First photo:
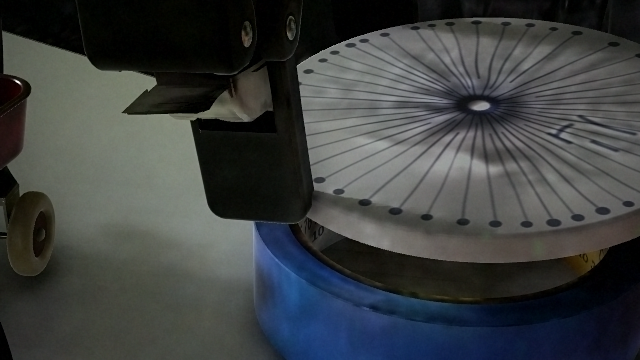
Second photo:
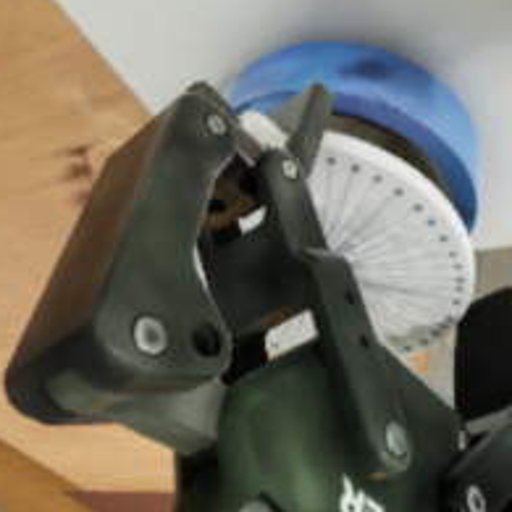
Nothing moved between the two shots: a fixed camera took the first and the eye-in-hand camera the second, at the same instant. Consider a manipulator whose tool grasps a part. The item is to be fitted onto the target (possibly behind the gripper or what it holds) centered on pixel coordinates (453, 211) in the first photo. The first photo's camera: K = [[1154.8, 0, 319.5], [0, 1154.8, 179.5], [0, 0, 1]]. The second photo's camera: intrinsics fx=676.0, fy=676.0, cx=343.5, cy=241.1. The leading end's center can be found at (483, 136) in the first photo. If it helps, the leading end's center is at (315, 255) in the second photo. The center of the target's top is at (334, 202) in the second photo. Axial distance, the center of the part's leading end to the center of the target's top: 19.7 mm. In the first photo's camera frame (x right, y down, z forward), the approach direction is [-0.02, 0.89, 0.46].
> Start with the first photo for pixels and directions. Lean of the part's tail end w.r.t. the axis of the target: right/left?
Left
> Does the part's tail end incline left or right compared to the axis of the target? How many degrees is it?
Left, 4°
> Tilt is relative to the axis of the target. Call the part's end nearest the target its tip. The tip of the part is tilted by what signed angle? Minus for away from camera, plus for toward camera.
-5°
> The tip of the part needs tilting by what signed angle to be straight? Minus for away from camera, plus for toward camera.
+5°
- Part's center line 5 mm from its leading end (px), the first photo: (483, 117)
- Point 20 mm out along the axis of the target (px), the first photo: (459, 135)
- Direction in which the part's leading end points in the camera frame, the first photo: [0.06, 0.85, 0.52]
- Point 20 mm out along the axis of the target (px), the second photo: (322, 247)
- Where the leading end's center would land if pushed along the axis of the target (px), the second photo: (326, 211)
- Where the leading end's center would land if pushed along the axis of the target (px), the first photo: (476, 211)
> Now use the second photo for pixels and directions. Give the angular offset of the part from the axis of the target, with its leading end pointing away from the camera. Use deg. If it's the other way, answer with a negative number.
+6
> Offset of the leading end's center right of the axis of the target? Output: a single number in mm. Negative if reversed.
-2
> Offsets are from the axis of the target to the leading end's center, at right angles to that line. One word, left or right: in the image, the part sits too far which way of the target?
left
